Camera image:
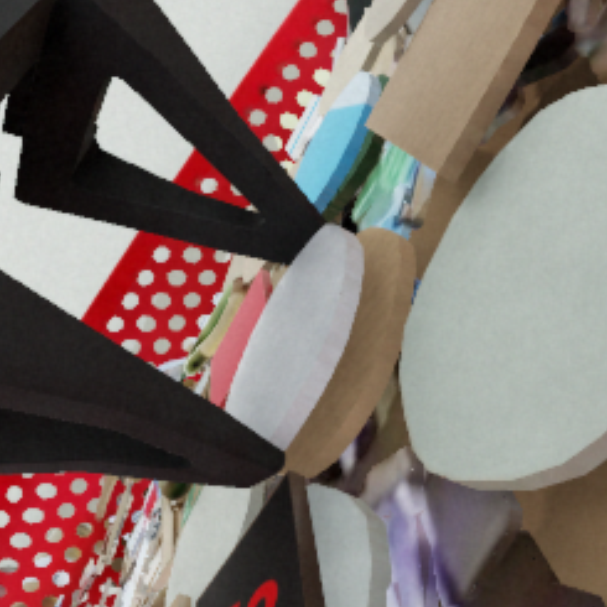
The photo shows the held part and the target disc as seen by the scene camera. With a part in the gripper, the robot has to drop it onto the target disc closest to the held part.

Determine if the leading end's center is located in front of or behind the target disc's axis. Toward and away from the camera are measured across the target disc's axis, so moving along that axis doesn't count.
in front
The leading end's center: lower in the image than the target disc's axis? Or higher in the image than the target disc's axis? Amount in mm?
lower, 2.3 mm
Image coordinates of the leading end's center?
(295, 347)
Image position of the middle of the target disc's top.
(322, 348)
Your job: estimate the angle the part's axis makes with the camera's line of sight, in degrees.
73.6°
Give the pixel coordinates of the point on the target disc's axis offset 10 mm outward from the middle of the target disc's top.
(281, 328)
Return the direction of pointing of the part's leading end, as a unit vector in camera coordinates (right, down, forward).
[0.90, 0.41, 0.15]
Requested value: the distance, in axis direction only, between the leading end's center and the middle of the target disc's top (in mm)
6.3 mm
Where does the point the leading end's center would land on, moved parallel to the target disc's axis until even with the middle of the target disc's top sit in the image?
(321, 359)
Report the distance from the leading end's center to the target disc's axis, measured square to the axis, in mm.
3.4 mm
